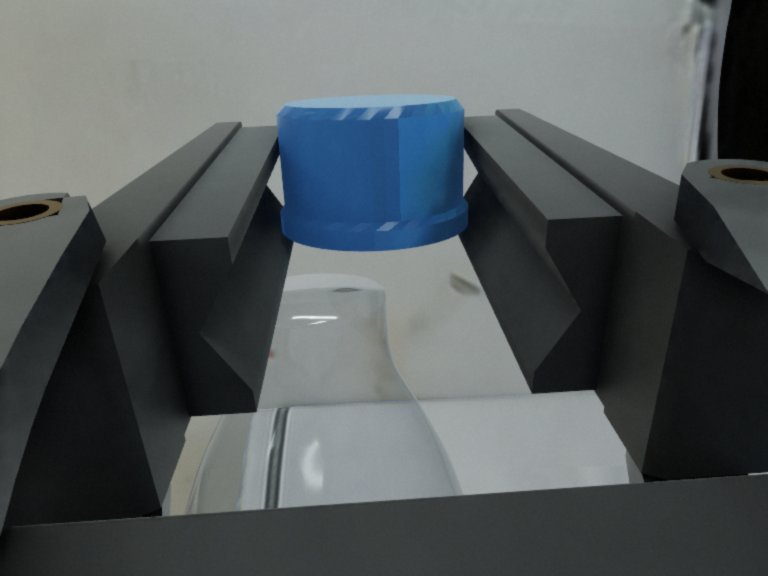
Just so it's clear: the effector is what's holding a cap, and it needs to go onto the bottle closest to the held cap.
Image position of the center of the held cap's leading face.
(374, 223)

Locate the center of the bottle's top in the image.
(311, 295)

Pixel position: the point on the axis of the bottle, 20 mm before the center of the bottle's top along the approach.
(301, 179)

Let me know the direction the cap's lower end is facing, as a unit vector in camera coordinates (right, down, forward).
[0.03, 0.93, 0.37]

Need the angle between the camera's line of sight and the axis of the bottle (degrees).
71°

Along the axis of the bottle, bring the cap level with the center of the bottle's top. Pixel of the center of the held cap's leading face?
(377, 282)

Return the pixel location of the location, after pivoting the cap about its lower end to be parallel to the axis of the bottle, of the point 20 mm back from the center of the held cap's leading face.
(370, 105)

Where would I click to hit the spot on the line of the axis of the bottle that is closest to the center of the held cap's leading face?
(306, 233)

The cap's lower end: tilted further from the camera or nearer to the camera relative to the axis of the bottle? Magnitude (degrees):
further, 3°

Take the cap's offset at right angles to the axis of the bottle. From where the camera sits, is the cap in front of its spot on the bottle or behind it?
behind

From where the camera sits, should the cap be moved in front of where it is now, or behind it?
in front

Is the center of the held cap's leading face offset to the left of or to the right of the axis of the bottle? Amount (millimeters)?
right, 12.0 mm

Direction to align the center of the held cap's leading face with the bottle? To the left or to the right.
left
